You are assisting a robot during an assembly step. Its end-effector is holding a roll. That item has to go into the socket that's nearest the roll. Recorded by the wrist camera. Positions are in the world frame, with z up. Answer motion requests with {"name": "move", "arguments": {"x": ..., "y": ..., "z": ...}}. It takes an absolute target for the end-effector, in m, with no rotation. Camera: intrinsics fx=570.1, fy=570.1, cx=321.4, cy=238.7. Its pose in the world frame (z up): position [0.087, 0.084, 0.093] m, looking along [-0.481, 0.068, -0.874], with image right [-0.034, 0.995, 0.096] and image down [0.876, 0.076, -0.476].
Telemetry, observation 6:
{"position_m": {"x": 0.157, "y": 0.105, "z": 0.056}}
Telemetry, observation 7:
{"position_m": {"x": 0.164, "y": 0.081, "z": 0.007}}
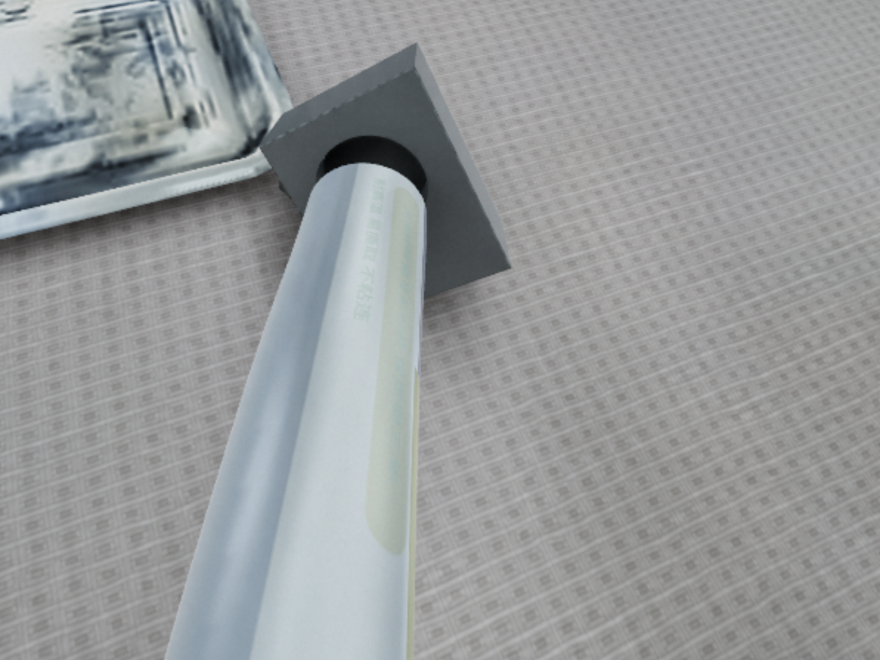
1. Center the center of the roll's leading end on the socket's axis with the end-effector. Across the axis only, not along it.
{"name": "move", "arguments": {"x": 0.164, "y": 0.081, "z": 0.007}}

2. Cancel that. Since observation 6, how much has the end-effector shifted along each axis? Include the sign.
{"x": 0.007, "y": -0.024, "z": -0.049}

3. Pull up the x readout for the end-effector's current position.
0.164 m

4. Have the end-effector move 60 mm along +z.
{"name": "move", "arguments": {"x": 0.164, "y": 0.081, "z": 0.067}}
